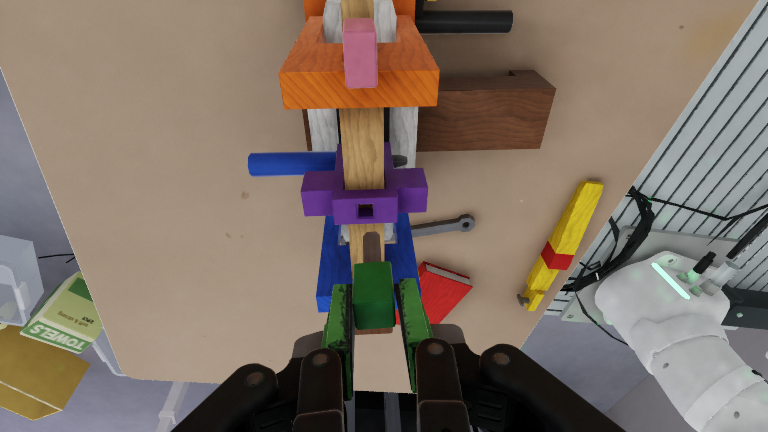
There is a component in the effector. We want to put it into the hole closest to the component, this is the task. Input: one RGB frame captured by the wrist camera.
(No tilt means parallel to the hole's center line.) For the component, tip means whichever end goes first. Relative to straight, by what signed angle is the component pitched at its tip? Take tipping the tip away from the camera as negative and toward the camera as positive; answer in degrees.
-4°

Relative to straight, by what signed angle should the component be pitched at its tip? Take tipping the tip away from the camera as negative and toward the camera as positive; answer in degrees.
+4°

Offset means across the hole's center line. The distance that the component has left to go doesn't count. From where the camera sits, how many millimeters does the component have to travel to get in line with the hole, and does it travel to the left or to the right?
3 mm, to the left

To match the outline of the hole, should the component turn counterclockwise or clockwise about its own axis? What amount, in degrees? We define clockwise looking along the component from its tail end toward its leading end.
clockwise, 3 degrees

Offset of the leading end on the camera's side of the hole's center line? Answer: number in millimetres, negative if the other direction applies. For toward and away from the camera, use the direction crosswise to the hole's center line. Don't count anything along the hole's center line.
5

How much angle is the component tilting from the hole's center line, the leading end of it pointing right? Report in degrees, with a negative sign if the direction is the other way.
0

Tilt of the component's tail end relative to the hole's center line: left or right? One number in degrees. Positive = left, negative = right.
0

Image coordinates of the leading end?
(371, 235)

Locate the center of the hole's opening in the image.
(365, 211)

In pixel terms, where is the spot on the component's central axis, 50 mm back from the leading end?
(374, 313)

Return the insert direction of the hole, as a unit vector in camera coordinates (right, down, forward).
[-0.05, -0.61, 0.79]

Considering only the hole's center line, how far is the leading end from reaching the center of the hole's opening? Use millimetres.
27 mm

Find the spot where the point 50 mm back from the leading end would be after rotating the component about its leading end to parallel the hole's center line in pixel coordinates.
(374, 318)

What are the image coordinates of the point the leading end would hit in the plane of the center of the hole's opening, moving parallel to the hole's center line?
(370, 203)
